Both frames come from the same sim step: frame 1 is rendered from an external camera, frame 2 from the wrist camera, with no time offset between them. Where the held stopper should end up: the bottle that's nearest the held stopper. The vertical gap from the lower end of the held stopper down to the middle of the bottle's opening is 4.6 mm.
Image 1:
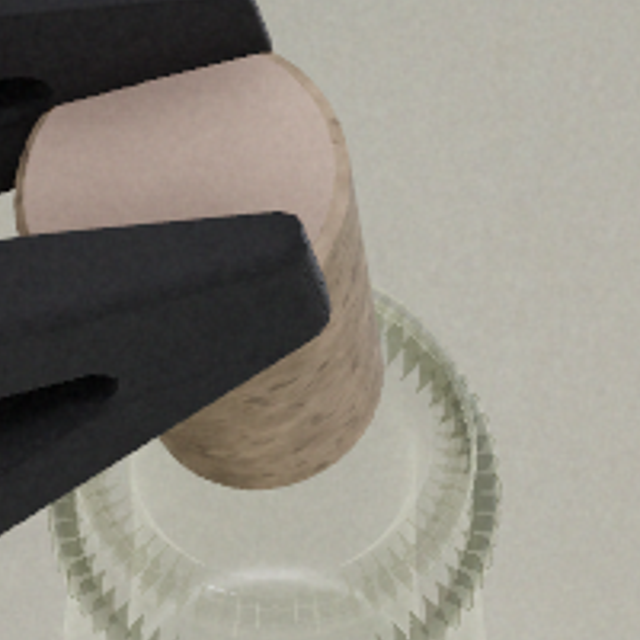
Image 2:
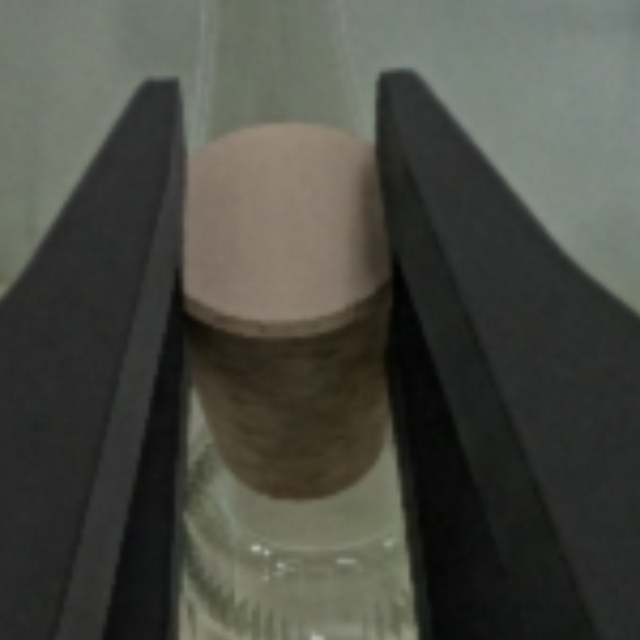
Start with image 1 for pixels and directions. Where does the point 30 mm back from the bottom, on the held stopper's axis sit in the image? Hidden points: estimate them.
[188, 203]
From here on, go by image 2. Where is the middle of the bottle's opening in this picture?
[319, 459]
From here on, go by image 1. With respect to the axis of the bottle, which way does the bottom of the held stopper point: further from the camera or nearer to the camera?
further
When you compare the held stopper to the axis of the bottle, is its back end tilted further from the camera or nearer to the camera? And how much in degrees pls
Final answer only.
nearer, 2 deg
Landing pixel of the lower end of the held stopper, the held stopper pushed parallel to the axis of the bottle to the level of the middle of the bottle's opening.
[266, 412]
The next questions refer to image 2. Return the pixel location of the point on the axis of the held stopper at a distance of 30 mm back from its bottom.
[285, 243]
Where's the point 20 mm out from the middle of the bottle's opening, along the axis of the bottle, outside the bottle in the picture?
[312, 319]
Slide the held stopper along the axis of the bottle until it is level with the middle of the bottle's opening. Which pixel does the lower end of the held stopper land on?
[303, 461]
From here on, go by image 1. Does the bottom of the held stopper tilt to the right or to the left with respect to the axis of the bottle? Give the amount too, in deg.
right, 10 deg
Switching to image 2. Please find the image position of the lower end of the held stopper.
[301, 432]
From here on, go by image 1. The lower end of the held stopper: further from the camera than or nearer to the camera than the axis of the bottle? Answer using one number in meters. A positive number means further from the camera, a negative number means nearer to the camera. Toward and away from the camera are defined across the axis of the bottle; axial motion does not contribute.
+0.002
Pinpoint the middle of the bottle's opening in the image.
[273, 432]
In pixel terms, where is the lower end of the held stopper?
[266, 384]
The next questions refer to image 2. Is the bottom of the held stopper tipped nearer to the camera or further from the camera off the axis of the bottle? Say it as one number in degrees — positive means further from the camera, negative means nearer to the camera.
+10
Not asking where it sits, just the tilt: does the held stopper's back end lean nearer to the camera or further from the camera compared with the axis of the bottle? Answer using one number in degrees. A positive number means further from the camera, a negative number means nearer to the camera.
-10
